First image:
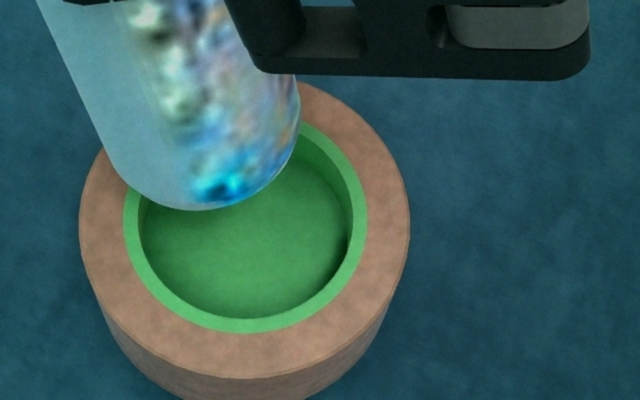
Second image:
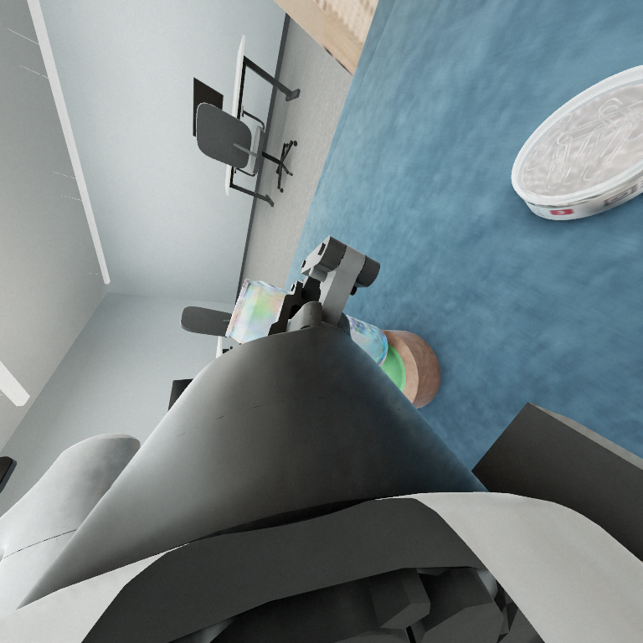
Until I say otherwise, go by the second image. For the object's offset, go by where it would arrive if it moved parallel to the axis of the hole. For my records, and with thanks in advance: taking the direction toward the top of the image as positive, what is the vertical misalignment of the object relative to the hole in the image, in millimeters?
+22.9 mm
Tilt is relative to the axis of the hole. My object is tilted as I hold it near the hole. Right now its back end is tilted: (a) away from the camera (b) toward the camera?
a
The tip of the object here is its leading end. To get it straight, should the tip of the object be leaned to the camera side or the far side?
Lean it 3° to the far side.
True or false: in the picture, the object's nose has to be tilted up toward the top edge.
True
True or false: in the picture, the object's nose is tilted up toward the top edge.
False
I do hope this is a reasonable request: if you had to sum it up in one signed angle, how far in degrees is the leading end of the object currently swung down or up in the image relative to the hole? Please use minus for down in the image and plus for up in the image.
-16°
